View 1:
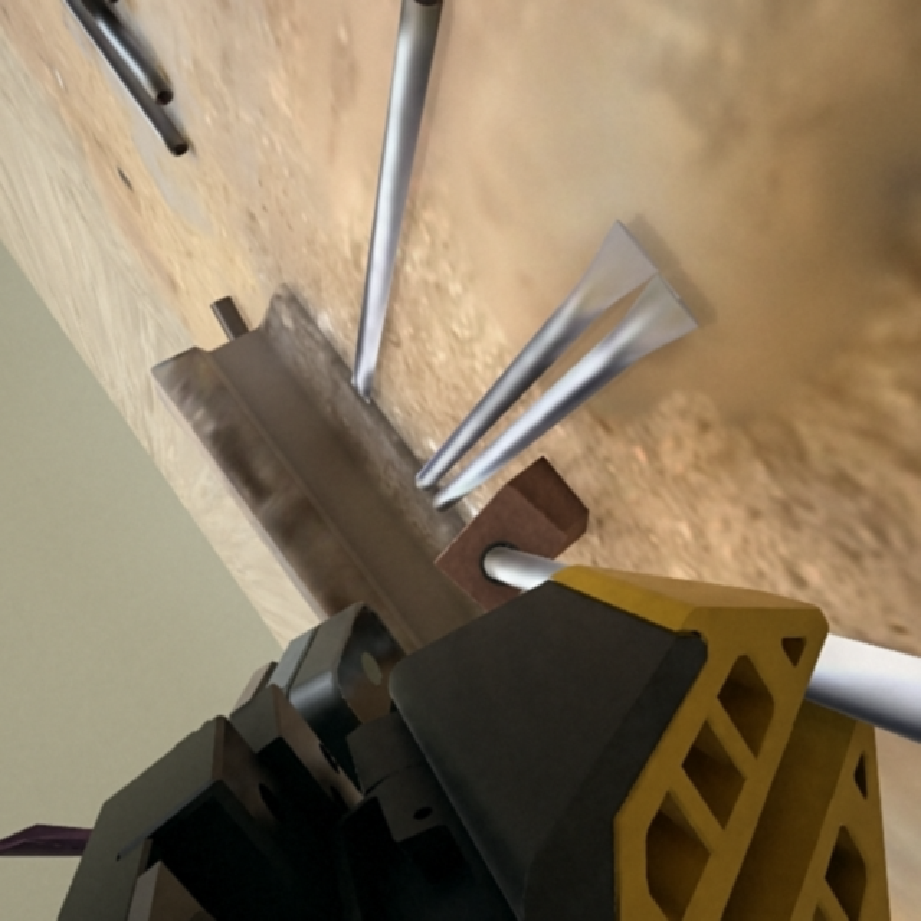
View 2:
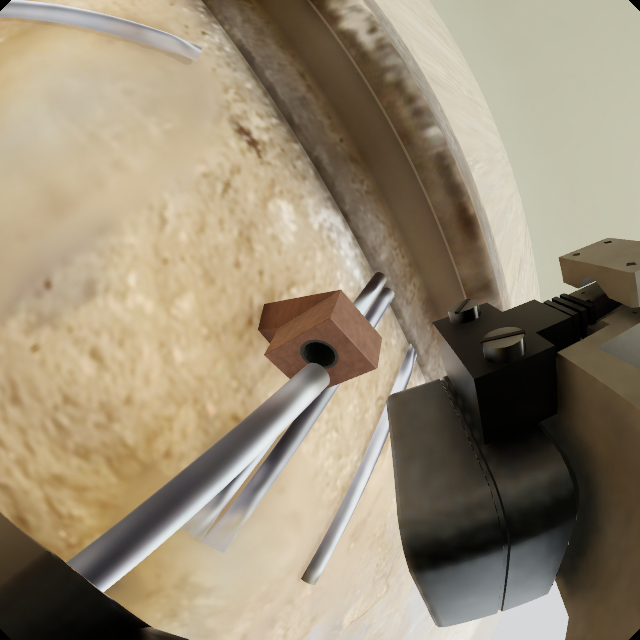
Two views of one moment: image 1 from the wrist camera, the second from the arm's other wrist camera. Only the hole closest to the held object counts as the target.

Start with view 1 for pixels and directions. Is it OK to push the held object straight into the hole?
Not yet. Tilt the held object's rear end 19° to the left and 6° toward the top of the picture, pivoting on its leading end. Shift the held object 2 mm to the right. Then slide it straight in.
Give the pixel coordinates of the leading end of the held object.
(499, 562)
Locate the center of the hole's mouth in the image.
(501, 563)
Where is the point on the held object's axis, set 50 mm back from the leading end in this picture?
(576, 588)
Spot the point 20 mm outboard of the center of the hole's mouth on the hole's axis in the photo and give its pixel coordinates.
(508, 564)
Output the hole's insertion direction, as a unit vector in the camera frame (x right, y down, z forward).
[-0.04, 0.13, 0.99]
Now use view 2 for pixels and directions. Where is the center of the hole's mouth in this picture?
(319, 354)
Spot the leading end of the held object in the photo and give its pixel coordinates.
(317, 375)
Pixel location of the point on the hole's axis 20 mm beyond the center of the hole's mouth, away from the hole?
(305, 391)
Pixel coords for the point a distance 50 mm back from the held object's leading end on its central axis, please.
(224, 461)
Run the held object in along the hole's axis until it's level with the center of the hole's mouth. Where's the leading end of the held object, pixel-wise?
(323, 356)
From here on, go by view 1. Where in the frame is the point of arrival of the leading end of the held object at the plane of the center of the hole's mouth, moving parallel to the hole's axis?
(496, 561)
